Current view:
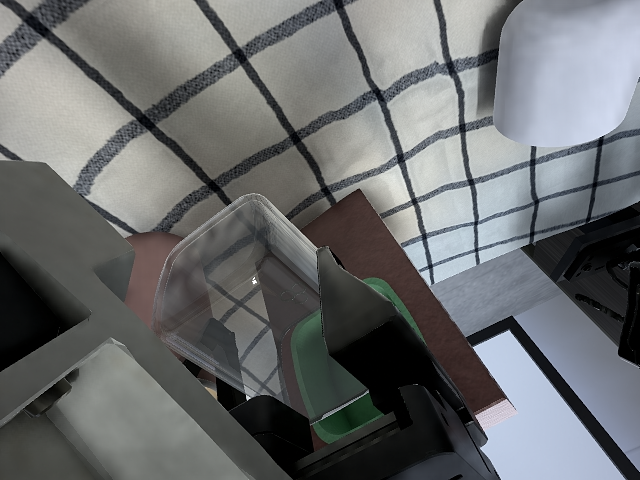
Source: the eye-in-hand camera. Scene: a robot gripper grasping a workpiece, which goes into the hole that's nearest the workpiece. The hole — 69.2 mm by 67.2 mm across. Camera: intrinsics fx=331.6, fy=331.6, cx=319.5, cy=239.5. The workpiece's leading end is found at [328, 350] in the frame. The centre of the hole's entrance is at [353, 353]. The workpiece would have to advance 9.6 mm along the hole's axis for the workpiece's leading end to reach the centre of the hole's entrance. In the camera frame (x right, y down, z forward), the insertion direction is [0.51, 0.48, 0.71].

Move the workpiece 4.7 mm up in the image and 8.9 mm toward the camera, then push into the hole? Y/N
No. Swing the workpiece's rear end 8° down in the image and 7° toward the camera, pivoting on its leading end. Then make that move, and push it straight in.
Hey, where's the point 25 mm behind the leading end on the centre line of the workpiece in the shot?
[303, 330]
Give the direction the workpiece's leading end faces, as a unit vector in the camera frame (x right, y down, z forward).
[0.54, 0.61, 0.59]
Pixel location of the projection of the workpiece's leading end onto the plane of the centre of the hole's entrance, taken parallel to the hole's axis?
[337, 354]
